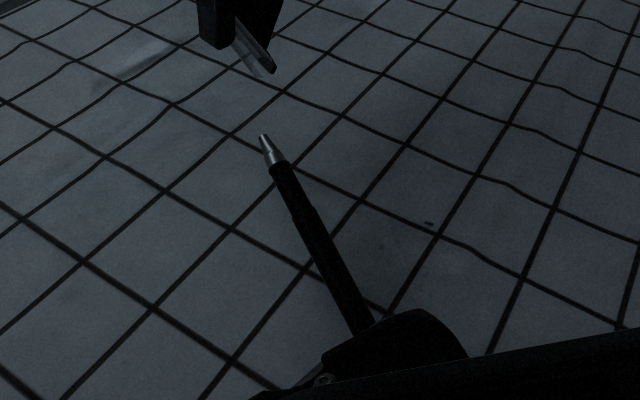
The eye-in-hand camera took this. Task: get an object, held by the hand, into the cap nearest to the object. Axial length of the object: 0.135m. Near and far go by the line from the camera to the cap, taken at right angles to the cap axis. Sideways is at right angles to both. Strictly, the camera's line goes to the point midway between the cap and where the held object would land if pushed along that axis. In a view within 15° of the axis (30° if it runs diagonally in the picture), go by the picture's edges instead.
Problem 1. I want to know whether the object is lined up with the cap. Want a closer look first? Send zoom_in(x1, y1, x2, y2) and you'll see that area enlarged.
zoom_in(200, 30, 400, 230)
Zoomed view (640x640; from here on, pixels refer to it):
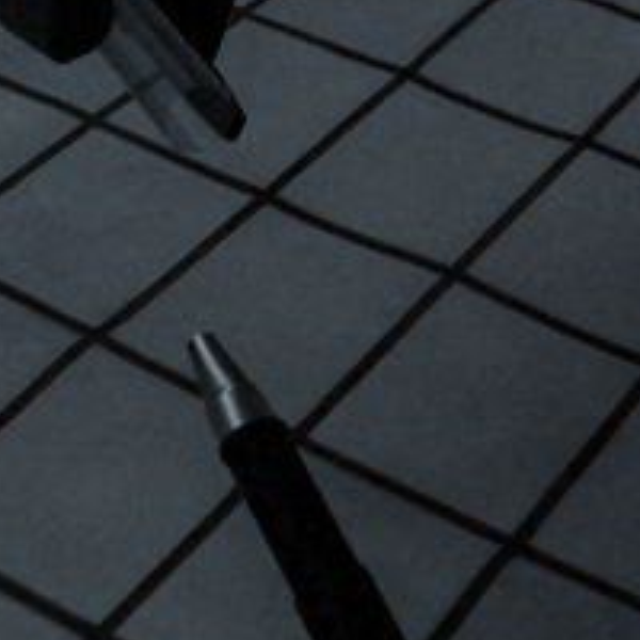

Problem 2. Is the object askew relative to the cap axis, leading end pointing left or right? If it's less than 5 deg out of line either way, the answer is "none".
Right

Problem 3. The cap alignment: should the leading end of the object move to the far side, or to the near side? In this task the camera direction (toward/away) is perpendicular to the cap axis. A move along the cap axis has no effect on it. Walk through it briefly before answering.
Leading end at (199, 340), cap at (199, 118)
Gap along the axis ≈ 20.5 mm
Pushed straight in, it lands at (134, 246)
Its miss has a component of 62.4 px to the far side
Scale that way ≈ 6.27 px/mm
Offset = 62.4 / 6.27 = 10.0 mm
So: Near side

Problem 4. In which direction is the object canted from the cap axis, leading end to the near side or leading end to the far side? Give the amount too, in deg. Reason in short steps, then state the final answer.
If it were straight, the object would be seen about 45° from end-on
It's seen about 57° from end-on
Its rear end leans 57 - 45 = 12° to the far side, so its leading end points to the near side
So: Near side, 12 deg

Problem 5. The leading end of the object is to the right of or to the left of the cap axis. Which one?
Left

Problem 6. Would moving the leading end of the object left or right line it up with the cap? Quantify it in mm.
Right, 16.1 mm
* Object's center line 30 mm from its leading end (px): (305, 539)
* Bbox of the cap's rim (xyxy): [165, 85, 232, 150]
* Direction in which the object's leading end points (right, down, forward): [-0.44, -0.80, 0.40]
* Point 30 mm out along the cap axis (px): (308, 255)
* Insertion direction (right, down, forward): [-0.48, -0.66, 0.58]
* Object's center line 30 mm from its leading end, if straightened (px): (311, 500)
